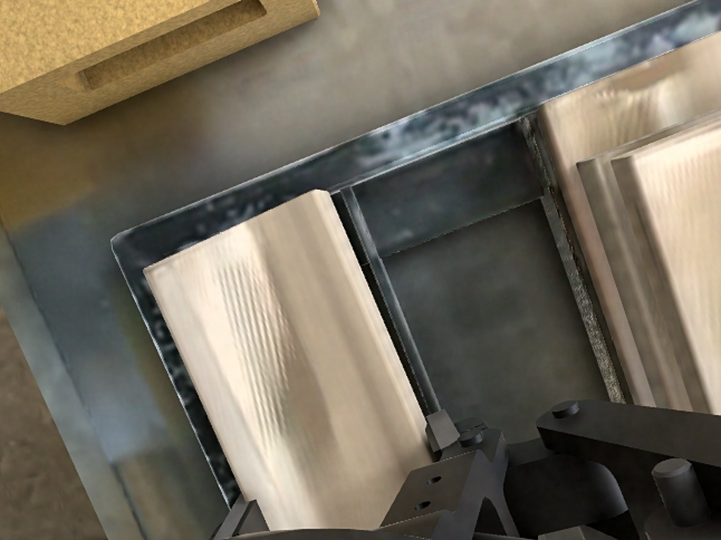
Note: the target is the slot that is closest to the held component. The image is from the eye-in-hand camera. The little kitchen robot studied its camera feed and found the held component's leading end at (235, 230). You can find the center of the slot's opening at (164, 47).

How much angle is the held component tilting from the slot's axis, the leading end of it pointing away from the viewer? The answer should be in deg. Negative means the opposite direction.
5
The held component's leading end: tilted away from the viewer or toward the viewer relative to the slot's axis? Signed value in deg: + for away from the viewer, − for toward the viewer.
5
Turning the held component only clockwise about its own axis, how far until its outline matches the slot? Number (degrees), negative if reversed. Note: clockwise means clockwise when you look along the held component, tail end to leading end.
6
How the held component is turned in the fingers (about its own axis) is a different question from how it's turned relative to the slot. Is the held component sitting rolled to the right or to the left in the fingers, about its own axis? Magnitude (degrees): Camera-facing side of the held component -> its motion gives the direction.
10° left
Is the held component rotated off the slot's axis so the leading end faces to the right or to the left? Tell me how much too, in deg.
1° left
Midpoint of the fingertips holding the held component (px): (358, 491)
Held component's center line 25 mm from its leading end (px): (277, 325)
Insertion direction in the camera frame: [-0.36, -0.92, -0.14]
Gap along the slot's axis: 44.5 mm
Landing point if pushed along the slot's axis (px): (161, 48)
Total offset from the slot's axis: 0.8 mm
